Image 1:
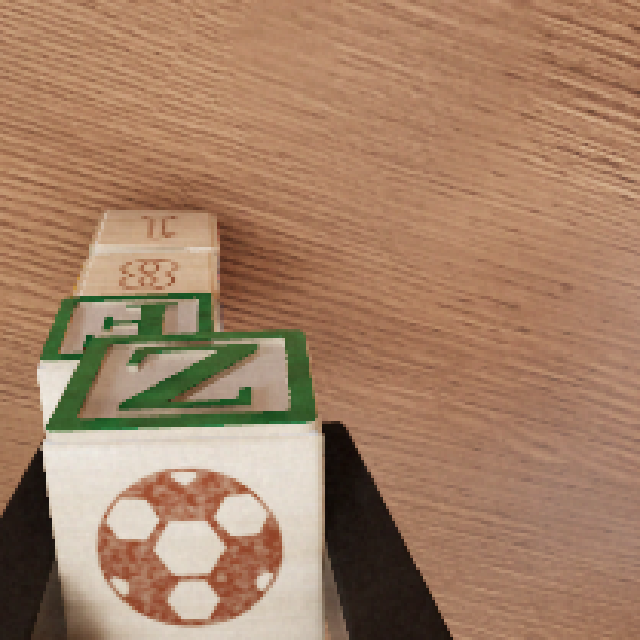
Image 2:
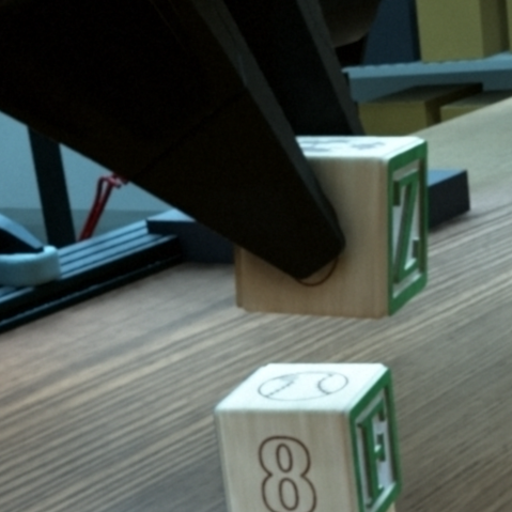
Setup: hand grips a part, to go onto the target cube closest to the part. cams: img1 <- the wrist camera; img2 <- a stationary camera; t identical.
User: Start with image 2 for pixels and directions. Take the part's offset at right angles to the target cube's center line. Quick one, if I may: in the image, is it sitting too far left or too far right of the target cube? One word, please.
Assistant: right
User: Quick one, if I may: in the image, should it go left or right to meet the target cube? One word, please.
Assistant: left
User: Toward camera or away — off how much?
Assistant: 16.6 mm toward the camera.
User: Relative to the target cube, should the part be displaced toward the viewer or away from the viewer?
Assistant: Away from the viewer
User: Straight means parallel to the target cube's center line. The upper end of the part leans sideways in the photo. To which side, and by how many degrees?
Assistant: Right, 6°
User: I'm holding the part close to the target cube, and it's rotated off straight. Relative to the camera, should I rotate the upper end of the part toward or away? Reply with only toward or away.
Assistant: toward
